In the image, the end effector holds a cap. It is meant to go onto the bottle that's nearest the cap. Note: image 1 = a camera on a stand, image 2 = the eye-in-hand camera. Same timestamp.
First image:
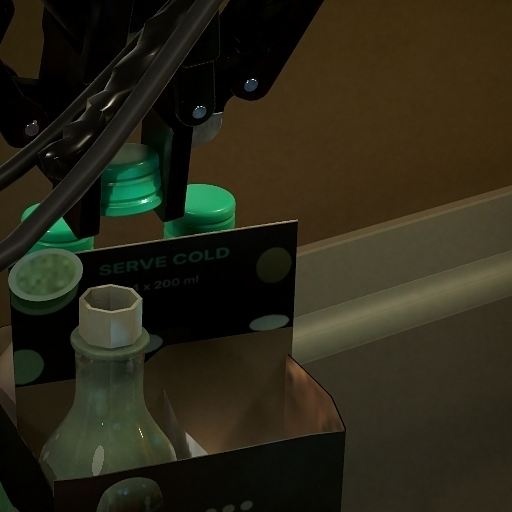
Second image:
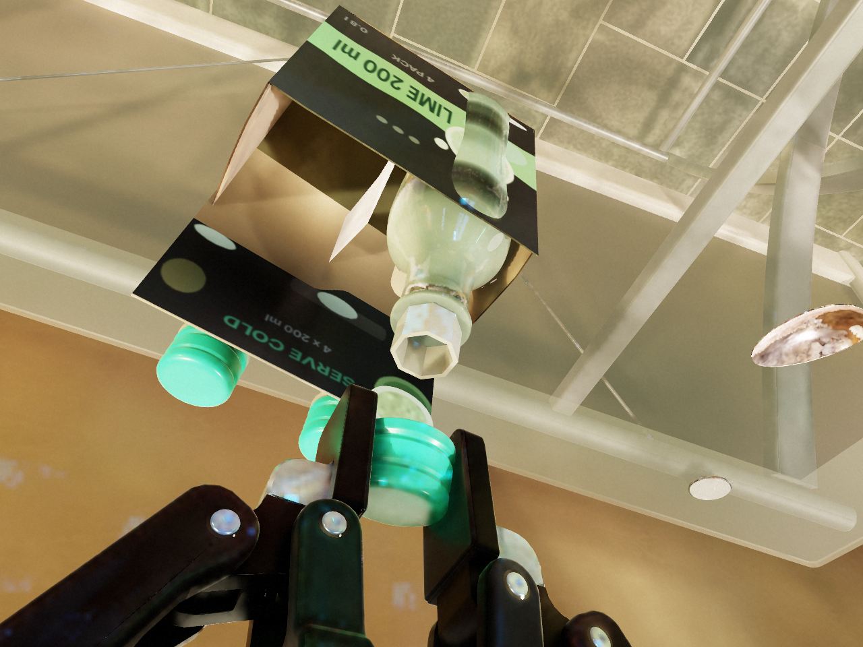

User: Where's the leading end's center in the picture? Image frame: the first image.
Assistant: (122, 203)

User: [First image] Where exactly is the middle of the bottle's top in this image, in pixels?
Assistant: (110, 298)

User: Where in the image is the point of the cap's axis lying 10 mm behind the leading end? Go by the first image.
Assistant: (120, 174)

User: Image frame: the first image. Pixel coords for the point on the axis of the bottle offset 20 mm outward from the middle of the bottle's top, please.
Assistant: (111, 244)

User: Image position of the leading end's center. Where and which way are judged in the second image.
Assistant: (405, 443)

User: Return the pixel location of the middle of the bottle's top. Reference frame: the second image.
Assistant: (424, 356)

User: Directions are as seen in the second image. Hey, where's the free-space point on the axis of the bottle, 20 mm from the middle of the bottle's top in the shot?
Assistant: (414, 406)

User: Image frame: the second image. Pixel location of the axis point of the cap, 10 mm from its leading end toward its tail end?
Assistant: (397, 480)

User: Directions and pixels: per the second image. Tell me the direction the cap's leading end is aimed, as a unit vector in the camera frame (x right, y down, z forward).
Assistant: [0.15, -0.76, 0.63]

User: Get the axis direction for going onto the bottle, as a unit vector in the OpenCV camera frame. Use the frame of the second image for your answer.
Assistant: [0.13, -0.65, 0.75]

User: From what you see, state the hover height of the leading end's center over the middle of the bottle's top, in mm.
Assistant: 36

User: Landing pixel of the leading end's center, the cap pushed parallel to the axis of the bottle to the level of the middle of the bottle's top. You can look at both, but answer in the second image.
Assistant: (425, 345)

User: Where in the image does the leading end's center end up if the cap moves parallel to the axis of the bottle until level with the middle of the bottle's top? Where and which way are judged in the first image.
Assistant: (120, 302)

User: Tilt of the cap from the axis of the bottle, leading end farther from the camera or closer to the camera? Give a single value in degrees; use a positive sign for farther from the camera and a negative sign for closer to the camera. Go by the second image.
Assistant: -9

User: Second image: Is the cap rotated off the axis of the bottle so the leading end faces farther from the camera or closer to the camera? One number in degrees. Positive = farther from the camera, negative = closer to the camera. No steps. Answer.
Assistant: -9

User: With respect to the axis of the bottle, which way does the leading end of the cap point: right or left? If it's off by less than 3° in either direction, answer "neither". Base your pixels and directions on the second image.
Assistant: neither

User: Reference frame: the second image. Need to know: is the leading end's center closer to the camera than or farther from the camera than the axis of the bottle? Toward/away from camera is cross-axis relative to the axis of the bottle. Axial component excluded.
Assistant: Closer

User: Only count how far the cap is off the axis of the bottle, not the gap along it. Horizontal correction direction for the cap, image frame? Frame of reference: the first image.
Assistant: left

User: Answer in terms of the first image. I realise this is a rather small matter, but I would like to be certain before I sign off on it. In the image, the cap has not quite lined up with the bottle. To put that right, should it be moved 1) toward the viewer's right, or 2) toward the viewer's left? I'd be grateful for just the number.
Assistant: 2
